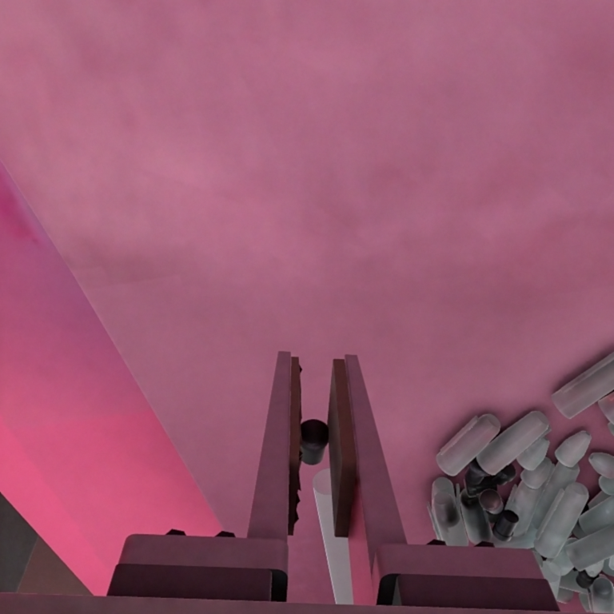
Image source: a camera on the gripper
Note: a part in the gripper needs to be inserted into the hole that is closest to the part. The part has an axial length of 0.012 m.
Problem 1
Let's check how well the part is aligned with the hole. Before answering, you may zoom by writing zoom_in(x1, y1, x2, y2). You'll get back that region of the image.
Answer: zoom_in(260, 370, 390, 500)
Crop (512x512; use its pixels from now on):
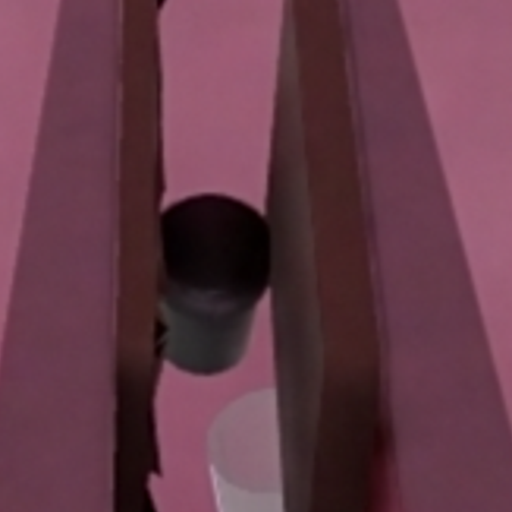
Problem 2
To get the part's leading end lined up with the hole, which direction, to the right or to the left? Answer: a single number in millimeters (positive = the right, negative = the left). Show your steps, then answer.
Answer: Leading end at (203, 331), hole at (271, 440)
Gap along the axis ≈ 11.6 mm
Pushed straight in, it lands at (224, 439)
Its miss has a component of 46.7 px to the left
Scale that way ≈ 13.74 px/mm
Offset = 46.7 / 13.74 = 3.4 mm
Final answer: 3.4
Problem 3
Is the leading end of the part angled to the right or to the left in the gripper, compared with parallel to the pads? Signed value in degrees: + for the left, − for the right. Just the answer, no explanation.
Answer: -1
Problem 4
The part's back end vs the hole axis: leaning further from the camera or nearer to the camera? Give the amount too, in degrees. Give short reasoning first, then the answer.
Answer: If it were straight, the part would be seen about 43° from end-on
It's seen about 30° from end-on
Its back end leans 43 - 30 = 13° nearer to the camera, so its leading end points further from the camera
Final answer: 13° nearer
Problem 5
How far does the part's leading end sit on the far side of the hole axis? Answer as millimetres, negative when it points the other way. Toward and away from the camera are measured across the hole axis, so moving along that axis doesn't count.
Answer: 0.9
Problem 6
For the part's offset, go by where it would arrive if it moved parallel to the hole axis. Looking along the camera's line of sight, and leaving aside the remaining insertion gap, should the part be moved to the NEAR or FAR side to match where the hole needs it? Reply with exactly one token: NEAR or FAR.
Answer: NEAR
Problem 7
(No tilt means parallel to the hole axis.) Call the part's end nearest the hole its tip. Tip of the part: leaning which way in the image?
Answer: Left
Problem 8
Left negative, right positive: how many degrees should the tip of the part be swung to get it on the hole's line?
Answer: 8°
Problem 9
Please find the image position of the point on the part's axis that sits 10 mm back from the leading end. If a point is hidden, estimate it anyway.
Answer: (210, 254)
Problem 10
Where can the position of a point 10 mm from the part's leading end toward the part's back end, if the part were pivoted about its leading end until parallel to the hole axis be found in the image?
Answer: (184, 230)
